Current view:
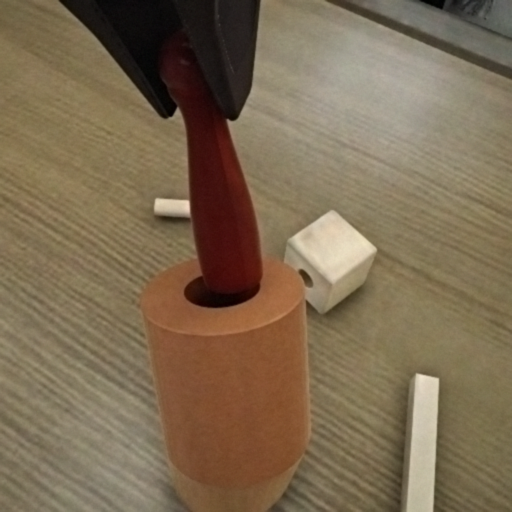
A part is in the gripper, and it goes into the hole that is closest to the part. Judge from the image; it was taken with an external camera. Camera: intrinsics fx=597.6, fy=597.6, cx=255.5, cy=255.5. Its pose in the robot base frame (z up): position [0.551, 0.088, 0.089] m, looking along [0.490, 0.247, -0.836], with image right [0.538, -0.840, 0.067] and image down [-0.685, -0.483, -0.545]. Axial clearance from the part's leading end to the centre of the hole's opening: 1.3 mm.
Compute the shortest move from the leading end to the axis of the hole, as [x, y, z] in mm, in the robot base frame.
[-4.4, 1.6, 1.2]
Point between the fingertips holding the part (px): (204, 103)
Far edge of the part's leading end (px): (232, 263)
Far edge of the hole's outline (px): (220, 271)
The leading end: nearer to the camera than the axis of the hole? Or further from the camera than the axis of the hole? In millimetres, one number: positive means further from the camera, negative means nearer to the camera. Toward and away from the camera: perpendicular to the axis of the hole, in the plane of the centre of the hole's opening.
3
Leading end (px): (234, 278)
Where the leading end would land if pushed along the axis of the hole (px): (234, 282)
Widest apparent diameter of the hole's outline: 77 px
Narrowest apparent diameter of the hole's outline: 36 px
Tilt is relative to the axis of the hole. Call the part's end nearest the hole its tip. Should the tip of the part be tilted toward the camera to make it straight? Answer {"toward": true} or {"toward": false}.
{"toward": true}
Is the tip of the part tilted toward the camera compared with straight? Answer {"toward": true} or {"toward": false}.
{"toward": false}
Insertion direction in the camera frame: [0.07, 0.90, 0.43]
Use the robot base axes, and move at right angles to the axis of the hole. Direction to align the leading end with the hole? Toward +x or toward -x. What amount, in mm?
-x, 4 mm
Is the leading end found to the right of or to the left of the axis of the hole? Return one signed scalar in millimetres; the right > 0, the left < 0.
4
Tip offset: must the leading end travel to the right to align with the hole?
No
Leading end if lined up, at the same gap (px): (221, 284)
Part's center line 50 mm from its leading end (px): (204, 115)
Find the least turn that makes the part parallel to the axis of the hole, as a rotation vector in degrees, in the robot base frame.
[0, 5, -2]
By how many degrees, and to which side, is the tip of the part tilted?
4.0° to the right
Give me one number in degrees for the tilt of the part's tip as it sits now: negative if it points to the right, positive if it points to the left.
-4.0°
